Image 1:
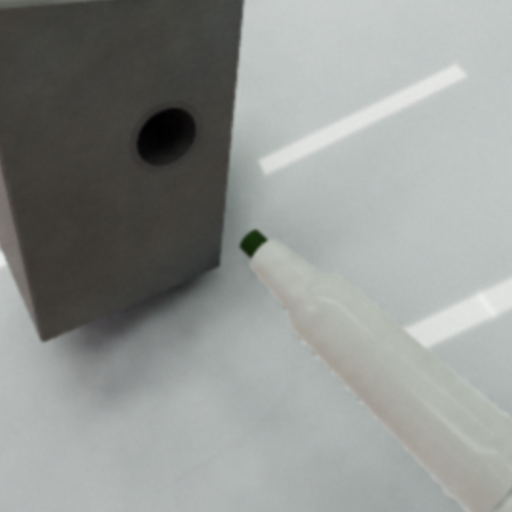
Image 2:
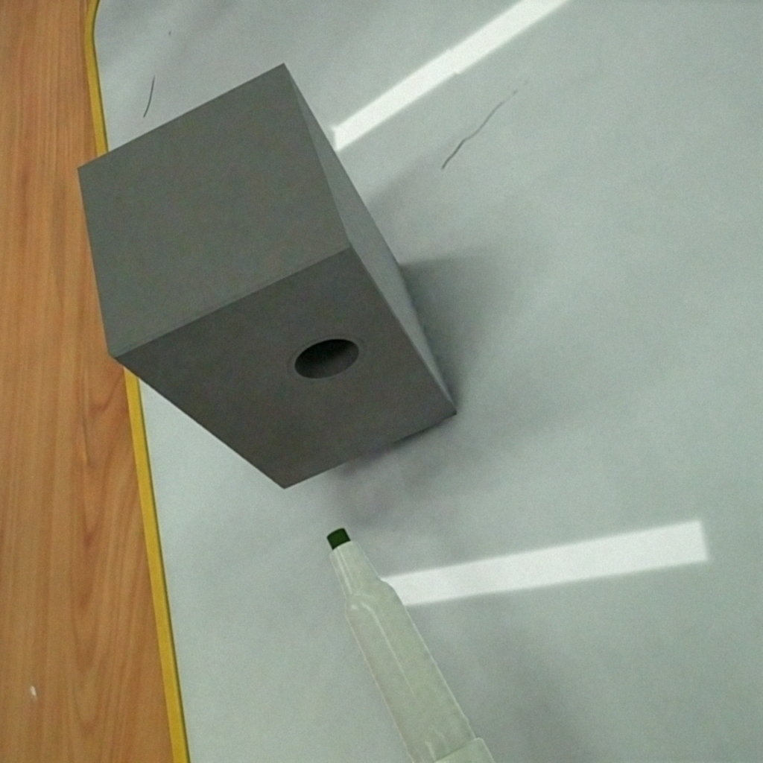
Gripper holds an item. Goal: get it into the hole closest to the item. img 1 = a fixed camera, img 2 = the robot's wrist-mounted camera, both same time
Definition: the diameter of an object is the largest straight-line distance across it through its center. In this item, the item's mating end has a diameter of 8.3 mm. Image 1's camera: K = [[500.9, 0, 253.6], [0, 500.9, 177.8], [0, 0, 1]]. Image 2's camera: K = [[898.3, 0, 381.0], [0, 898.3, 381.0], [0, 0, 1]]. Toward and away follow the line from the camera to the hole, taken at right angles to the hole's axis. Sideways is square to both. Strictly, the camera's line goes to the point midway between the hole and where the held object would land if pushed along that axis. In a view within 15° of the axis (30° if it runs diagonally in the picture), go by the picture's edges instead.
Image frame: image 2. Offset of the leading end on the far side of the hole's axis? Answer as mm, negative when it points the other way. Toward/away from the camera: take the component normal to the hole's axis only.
-3.0
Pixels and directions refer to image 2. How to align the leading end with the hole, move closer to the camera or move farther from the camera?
farther
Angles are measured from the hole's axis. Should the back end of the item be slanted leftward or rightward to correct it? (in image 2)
It should be slanted leftward.
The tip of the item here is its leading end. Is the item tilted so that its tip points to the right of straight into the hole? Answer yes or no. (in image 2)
no
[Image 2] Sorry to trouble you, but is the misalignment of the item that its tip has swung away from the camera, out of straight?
No
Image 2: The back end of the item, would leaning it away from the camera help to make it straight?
No
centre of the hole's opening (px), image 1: (167, 137)
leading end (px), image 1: (249, 239)
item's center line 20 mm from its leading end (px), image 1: (387, 368)
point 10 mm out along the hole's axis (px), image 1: (198, 169)
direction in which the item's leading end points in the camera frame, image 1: [-0.68, -0.57, 0.46]
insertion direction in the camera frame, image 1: [-0.58, -0.52, 0.62]
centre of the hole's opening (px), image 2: (327, 359)
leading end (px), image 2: (335, 533)
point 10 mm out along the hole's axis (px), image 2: (343, 410)
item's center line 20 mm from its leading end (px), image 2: (401, 664)
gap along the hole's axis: 30.2 mm
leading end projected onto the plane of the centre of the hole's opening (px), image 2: (285, 360)
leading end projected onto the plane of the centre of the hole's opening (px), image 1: (135, 121)
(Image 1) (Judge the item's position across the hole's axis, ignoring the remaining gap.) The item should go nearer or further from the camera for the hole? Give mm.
Further, 6.8 mm.
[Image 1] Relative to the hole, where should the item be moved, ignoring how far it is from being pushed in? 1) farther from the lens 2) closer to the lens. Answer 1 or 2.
1
